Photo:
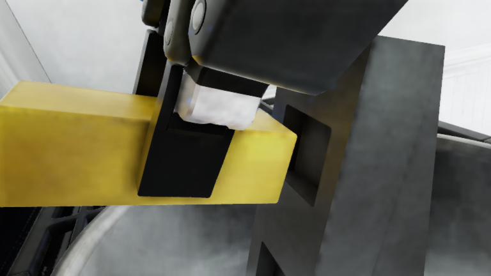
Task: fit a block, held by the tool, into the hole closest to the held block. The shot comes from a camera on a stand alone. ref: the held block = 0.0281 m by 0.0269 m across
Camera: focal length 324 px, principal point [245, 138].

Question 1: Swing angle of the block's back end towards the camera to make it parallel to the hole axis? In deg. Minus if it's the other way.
-3

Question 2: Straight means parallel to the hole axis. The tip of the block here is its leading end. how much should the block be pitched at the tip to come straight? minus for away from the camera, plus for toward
+3°

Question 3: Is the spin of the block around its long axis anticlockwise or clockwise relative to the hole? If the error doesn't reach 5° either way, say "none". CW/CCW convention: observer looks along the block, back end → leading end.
none

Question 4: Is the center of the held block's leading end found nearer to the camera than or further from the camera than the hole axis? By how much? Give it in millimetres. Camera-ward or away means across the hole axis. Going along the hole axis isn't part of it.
Further, 0.2 mm

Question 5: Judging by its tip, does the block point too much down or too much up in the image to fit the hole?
down

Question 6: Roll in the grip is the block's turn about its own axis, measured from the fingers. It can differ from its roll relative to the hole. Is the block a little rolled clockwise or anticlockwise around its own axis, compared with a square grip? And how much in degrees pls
Anticlockwise, 6°
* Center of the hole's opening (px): [298, 152]
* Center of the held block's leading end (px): [270, 154]
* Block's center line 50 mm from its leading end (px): [133, 145]
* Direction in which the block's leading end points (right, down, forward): [0.90, 0.08, 0.44]
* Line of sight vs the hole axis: 58°
